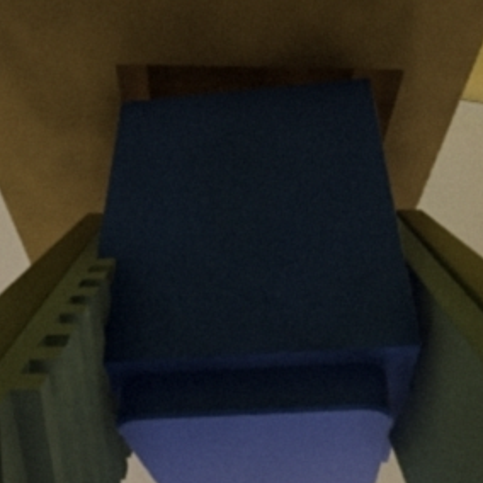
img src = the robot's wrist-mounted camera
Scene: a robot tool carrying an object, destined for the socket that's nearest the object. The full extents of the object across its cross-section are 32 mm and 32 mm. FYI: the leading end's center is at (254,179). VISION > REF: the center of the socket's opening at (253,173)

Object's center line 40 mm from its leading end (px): (259,433)
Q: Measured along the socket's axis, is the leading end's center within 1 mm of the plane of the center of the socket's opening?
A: Yes
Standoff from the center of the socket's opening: 0.7 mm
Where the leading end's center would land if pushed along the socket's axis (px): (254,176)
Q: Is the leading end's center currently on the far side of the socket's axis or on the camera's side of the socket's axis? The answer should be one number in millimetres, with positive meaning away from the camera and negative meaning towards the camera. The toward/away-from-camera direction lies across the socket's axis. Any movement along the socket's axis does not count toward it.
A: +0.6
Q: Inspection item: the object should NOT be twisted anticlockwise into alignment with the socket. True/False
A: True
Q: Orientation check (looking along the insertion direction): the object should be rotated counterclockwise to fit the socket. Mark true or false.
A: False
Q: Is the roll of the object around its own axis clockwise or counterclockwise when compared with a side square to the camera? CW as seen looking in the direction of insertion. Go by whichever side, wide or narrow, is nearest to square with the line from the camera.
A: Counterclockwise
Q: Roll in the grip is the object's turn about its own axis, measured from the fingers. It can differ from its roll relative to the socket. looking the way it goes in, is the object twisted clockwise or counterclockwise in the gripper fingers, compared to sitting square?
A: counterclockwise
